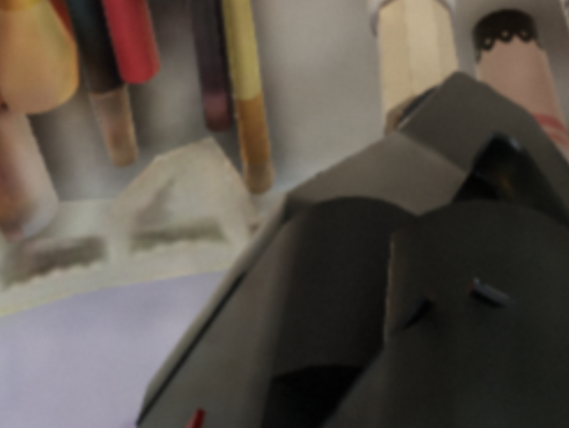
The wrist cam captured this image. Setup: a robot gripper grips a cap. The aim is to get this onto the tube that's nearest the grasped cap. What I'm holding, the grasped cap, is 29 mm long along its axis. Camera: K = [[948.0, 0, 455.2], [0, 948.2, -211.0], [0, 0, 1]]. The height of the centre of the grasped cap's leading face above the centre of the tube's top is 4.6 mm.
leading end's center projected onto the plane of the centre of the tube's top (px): [445, 100]
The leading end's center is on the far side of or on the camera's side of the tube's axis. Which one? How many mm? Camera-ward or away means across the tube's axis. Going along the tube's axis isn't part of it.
4.9 mm to the camera's side
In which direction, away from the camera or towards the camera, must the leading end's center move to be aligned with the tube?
away
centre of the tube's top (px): [424, 124]
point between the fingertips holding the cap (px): [442, 156]
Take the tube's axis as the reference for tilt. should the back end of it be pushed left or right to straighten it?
left
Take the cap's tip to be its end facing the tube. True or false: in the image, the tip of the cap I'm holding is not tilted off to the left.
False
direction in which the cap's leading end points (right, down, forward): [-0.32, -0.42, 0.85]
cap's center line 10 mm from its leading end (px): [468, 168]
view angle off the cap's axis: 48.3°
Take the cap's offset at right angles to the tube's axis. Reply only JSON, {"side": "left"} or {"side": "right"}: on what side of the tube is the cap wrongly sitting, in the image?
{"side": "right"}
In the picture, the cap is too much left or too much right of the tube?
Too much right
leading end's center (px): [448, 121]
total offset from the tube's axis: 6.3 mm
